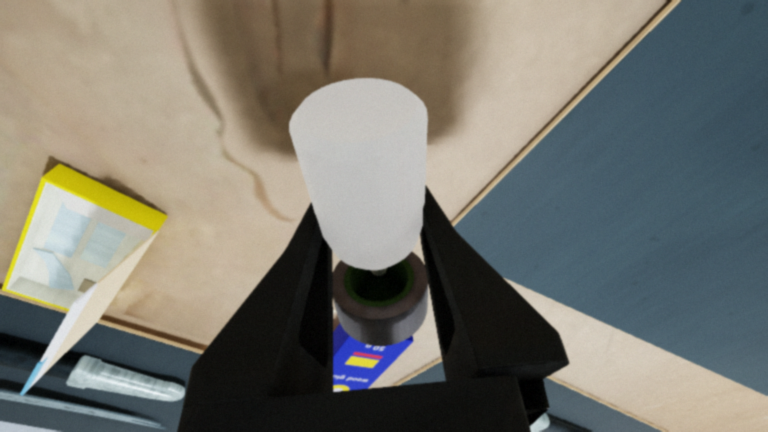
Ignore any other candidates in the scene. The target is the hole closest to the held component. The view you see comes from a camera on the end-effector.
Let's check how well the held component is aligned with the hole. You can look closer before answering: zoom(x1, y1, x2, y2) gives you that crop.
zoom(240, 60, 560, 380)
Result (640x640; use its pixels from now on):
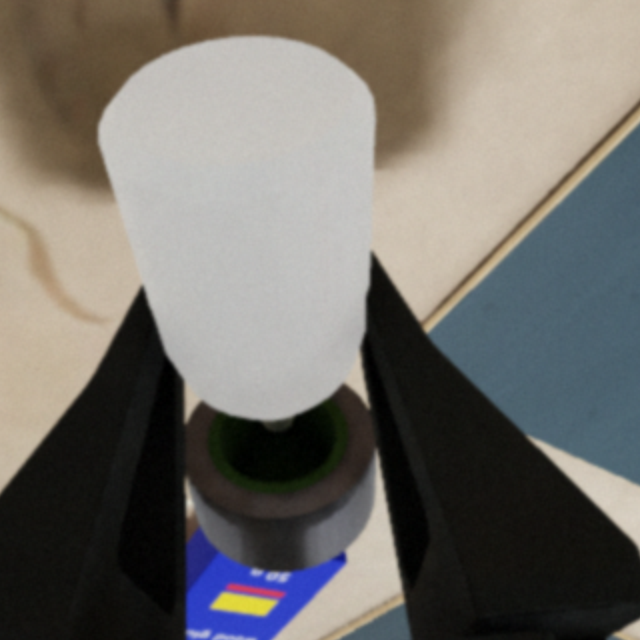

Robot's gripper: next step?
Swing the held component's back end 7 deg further from the camera, pivoting on its leading end. Shift the held component 4 mm nearer to the camera. Then slide it straight in.
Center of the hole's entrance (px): (277, 434)
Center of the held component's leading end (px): (277, 418)
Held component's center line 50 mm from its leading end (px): (256, 259)
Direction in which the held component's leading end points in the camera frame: [0.06, 0.67, 0.74]

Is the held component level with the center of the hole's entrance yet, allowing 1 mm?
Yes
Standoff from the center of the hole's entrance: 0 mm
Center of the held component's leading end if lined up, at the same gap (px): (277, 432)
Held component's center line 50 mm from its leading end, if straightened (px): (256, 237)
